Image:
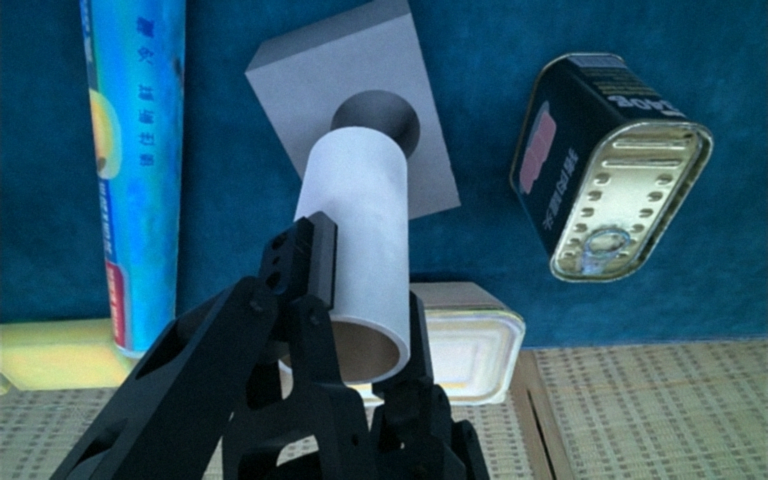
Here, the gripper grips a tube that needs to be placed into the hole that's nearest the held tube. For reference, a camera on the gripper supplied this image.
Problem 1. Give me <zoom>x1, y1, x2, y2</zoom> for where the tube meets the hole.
<zoom>170, 40, 590, 460</zoom>
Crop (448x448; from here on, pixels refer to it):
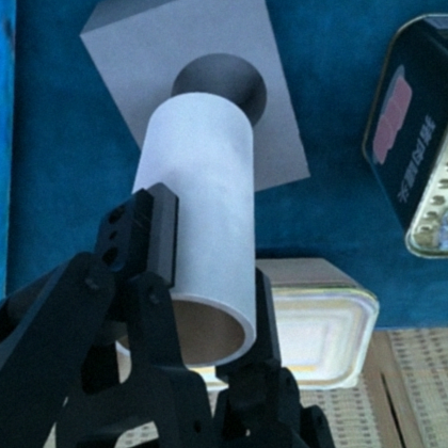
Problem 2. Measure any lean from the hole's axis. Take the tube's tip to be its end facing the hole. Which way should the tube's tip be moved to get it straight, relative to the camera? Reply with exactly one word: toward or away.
away
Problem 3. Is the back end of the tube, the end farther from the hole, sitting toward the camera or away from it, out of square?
Away from it
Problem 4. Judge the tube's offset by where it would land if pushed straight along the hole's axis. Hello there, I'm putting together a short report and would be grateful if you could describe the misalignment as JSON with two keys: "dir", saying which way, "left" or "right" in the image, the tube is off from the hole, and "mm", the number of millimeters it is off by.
{"dir": "left", "mm": 9}
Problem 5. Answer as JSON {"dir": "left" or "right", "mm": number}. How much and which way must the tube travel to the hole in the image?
{"dir": "right", "mm": 9}
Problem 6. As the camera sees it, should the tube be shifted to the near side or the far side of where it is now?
the near side
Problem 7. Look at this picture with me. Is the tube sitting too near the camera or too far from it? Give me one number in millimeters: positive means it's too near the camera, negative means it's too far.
-2 mm
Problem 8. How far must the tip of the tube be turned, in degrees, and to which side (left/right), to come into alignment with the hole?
3.3 degrees, left
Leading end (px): (200, 137)
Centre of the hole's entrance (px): (219, 99)
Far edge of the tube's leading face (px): (201, 176)
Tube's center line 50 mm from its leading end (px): (191, 221)
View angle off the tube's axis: 38.1°
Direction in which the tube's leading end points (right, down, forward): [0.03, -0.73, 0.68]
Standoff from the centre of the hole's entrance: 33 mm
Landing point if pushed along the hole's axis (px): (200, 102)
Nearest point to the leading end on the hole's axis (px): (220, 134)
